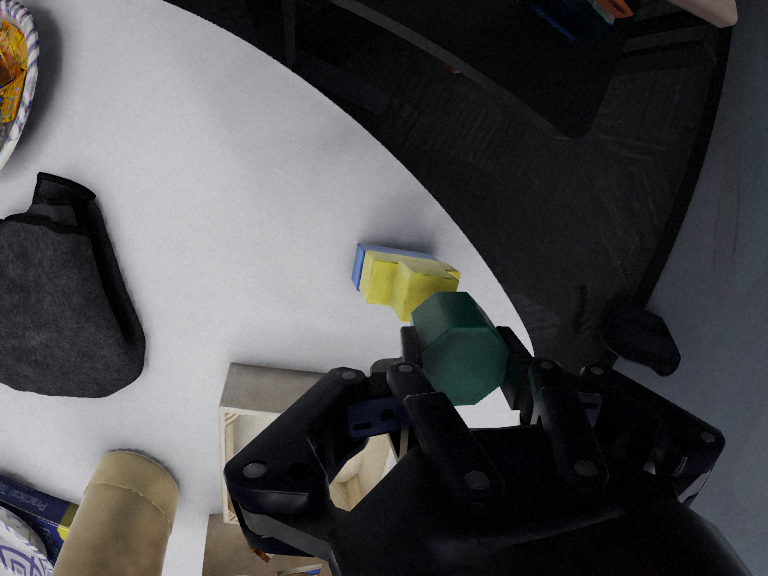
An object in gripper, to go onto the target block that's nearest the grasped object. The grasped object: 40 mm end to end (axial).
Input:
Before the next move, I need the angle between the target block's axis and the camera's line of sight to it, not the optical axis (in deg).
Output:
28
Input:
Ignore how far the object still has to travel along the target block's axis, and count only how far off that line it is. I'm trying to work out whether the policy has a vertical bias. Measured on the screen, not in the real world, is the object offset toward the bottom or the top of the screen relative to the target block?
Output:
Bottom
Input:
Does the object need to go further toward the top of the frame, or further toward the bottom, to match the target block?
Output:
Further toward the top
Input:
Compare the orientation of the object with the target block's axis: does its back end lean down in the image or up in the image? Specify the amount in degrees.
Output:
1° down
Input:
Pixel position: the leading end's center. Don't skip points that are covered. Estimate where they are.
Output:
(447, 326)
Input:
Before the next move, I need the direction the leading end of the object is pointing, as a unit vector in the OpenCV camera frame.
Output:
[-0.02, -0.33, 0.94]
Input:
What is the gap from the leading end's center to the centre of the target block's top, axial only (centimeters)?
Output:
3.25
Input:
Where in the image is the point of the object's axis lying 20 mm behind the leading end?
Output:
(454, 345)
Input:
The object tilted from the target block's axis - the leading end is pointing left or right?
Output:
right
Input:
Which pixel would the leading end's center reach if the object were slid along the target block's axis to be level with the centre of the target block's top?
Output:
(425, 303)
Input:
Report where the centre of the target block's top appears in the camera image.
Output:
(430, 300)
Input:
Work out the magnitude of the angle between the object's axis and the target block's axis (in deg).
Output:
12
